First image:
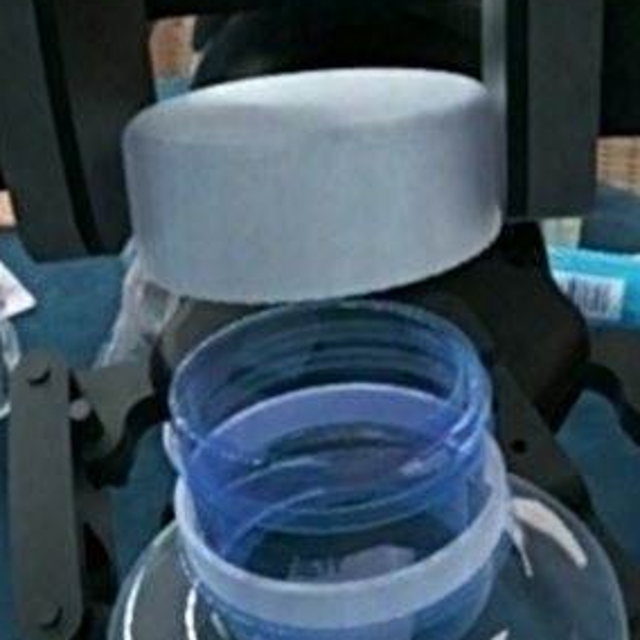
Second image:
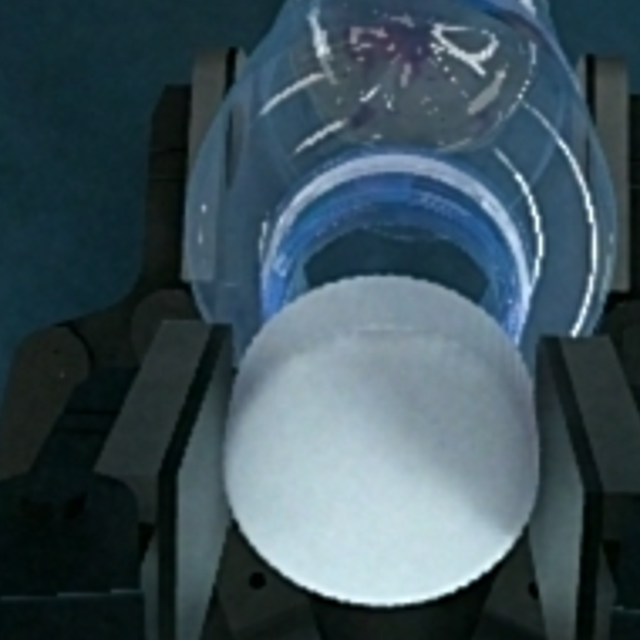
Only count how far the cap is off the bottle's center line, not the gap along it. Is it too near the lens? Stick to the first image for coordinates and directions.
No
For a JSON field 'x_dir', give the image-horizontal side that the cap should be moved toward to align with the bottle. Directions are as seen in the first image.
left
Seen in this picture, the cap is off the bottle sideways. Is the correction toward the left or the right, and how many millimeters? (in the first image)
Toward the left, 0.9 mm
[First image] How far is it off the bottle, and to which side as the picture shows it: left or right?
0.9 mm to the right
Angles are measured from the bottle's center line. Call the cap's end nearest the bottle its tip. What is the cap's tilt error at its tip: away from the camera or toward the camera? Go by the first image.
The tip is off by 5° toward the camera.
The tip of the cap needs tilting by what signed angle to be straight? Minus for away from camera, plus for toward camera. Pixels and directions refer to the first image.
-5°
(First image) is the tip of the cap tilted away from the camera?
no
